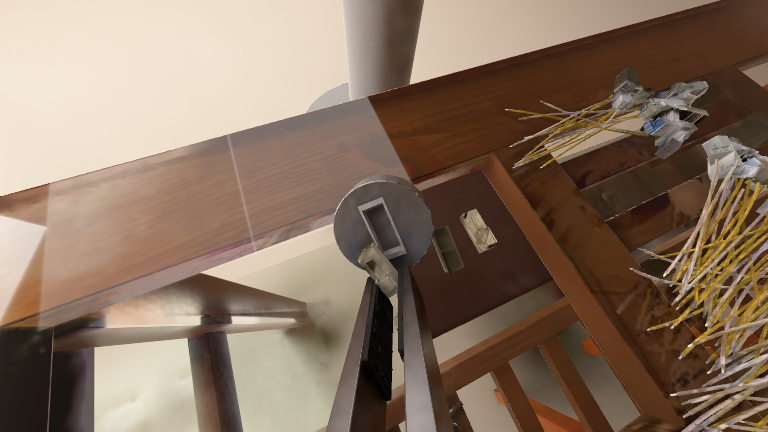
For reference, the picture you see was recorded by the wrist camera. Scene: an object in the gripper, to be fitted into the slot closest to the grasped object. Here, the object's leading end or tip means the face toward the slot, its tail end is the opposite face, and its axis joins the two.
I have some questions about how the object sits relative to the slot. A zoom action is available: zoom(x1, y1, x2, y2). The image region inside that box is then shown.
zoom(280, 180, 490, 390)
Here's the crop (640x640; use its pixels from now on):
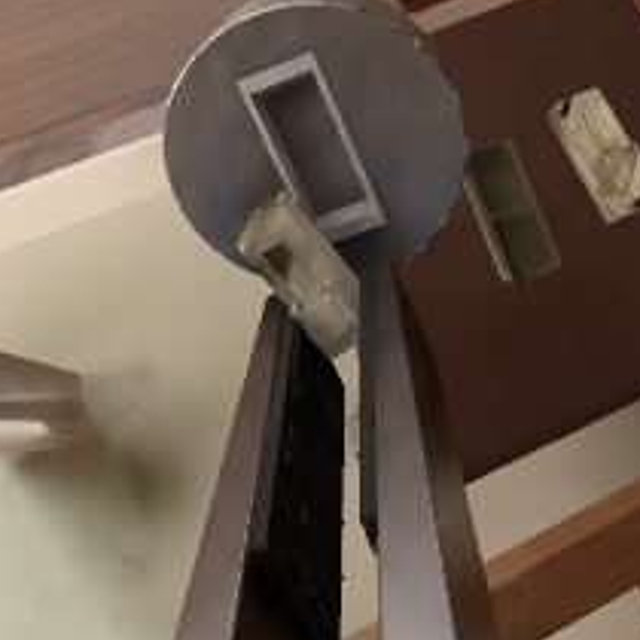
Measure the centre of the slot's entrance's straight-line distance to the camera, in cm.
13.7 cm
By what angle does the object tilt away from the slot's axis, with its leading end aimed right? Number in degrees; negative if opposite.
3
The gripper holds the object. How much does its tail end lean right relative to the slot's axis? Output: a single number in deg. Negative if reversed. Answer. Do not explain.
-3
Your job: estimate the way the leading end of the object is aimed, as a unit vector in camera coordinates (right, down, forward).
[0.09, -0.23, 0.97]
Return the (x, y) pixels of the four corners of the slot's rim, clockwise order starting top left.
(249, 94), (311, 69), (374, 211), (314, 233)
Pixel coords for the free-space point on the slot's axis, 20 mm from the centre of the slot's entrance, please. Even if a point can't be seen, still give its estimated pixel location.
(305, 201)
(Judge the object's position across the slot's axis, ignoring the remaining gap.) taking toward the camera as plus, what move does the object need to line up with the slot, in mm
+18.5 mm
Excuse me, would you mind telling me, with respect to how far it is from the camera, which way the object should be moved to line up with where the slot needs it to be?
Nearer the camera
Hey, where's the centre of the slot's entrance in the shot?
(313, 154)
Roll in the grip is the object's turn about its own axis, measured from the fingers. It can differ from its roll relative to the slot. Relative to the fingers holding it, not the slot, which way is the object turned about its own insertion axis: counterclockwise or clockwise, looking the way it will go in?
Counterclockwise
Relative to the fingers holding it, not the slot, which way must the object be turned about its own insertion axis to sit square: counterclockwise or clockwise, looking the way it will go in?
Clockwise
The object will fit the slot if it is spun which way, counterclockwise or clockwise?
clockwise
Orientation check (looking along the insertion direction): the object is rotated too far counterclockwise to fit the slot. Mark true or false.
True
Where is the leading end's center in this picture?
(310, 264)
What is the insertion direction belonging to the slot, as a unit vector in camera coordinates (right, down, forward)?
[0.06, -0.31, 0.95]
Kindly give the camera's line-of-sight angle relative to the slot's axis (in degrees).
22 deg
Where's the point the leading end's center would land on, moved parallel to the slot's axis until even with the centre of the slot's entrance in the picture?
(313, 247)
